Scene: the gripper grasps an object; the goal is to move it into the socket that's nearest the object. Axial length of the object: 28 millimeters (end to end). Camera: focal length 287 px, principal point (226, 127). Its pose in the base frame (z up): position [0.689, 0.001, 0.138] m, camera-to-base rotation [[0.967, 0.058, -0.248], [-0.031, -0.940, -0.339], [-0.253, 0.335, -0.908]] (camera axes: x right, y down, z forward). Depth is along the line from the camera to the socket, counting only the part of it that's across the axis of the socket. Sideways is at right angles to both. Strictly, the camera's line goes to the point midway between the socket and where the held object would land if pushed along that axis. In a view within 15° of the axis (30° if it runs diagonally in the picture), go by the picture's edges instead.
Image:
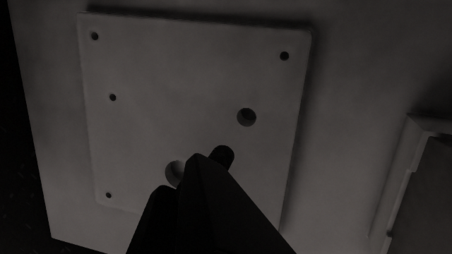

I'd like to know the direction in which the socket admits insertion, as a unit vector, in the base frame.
[0.00, 0.00, -1.00]
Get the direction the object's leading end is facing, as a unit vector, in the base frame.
[0.00, -0.01, -1.00]
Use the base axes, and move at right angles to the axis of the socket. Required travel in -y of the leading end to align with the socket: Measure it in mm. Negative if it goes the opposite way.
-3.9
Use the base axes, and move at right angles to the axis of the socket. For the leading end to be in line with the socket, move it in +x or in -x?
+x
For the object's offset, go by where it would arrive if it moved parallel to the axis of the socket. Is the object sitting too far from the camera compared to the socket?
Yes
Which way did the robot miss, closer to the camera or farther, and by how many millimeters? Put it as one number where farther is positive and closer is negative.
+4.4 mm
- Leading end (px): (223, 154)
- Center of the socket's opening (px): (246, 117)
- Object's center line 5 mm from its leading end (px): (219, 160)
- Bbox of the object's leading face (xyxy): [212, 144, 234, 164]
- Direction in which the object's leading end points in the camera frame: [0.25, -0.33, 0.91]
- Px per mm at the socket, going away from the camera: 2.0
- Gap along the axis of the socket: 32.9 mm
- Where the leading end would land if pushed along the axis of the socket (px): (241, 125)
